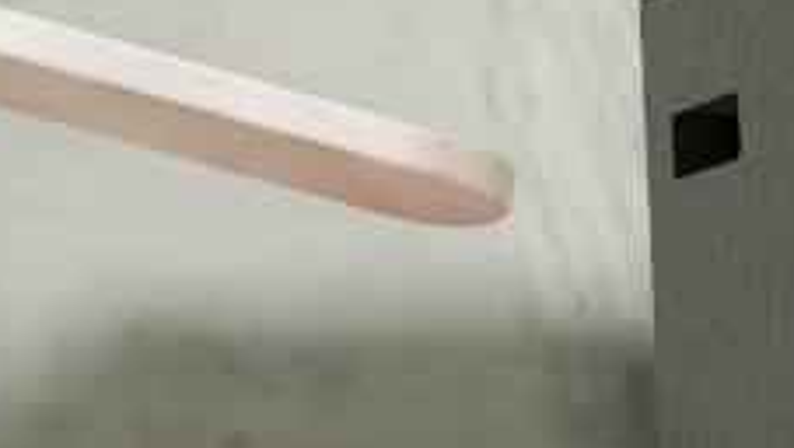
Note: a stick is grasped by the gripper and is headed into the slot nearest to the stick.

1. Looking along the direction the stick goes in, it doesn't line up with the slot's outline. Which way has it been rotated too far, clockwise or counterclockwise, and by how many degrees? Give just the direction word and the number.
counterclockwise 5
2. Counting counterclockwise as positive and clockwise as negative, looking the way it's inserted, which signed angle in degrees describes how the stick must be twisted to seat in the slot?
-5°
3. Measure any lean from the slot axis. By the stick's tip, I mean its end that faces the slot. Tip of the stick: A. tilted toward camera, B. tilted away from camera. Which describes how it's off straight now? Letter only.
B
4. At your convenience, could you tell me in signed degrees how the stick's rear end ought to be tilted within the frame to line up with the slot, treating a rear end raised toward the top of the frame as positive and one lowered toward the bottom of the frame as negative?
-15°
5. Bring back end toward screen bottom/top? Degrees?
Toward screen bottom, 15°
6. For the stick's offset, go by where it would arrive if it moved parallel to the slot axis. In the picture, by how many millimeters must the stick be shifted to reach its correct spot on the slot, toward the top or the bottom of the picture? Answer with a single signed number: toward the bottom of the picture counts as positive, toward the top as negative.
-5 mm
